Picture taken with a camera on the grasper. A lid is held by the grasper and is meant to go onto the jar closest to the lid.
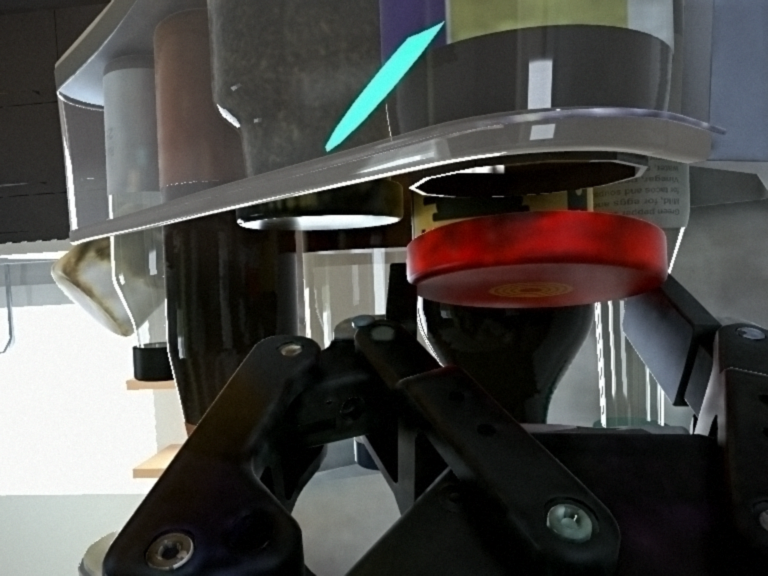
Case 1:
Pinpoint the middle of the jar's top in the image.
(523, 183)
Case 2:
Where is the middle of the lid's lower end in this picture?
(529, 248)
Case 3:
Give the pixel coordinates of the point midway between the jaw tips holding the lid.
(515, 287)
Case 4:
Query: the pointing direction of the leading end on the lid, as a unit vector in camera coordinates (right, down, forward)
[0.01, -0.98, 0.19]
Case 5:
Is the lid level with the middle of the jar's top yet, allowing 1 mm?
No
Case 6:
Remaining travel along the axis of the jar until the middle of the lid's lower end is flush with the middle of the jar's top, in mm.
16 mm
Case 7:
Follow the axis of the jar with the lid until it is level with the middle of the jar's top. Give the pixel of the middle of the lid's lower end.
(526, 185)
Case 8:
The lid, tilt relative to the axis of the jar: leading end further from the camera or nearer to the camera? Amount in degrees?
Further, 13.4°
